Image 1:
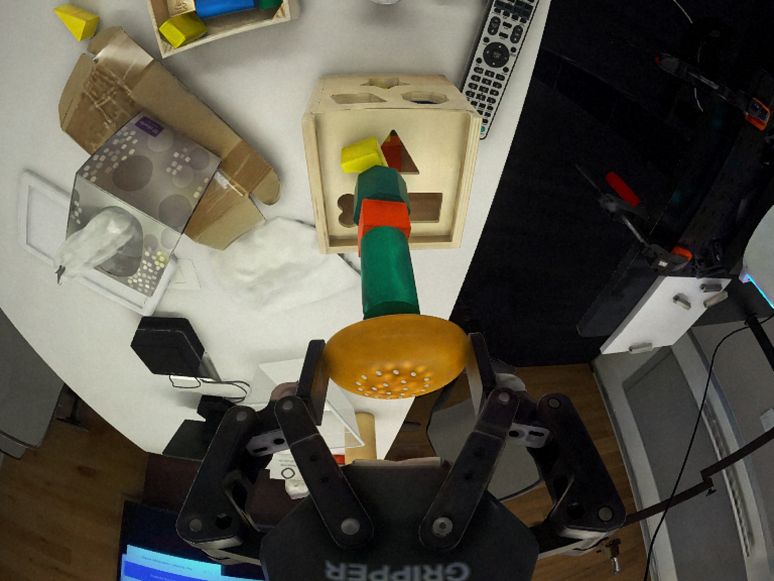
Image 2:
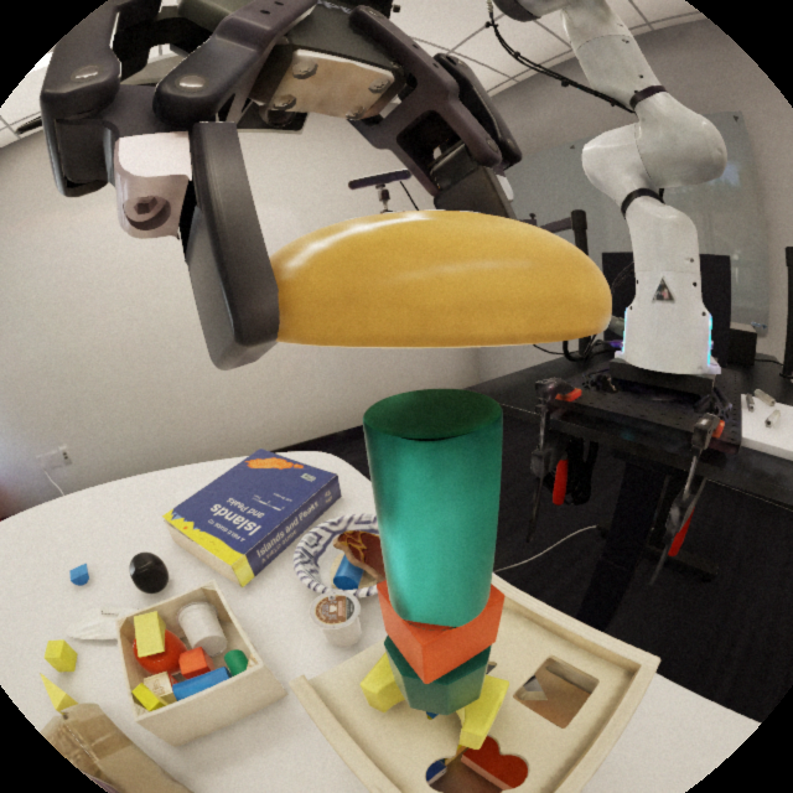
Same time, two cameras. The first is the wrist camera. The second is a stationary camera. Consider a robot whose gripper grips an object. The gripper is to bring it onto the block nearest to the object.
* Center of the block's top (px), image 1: (392, 319)
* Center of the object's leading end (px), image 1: (396, 352)
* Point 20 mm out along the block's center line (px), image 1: (395, 351)
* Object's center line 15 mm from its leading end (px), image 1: (398, 380)
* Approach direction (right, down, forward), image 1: [-0.07, -0.74, 0.66]
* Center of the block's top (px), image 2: (432, 406)
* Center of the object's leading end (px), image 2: (426, 312)
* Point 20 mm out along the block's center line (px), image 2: (426, 313)
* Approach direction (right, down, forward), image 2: [0.09, 0.95, 0.29]
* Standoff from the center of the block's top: 20.2 mm
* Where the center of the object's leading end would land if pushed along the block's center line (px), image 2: (433, 406)
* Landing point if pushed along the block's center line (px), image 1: (392, 319)

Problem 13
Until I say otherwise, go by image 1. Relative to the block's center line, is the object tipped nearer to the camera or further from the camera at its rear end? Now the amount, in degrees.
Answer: Further, 5°

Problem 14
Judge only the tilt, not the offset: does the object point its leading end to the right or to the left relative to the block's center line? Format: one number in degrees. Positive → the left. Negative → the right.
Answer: 0
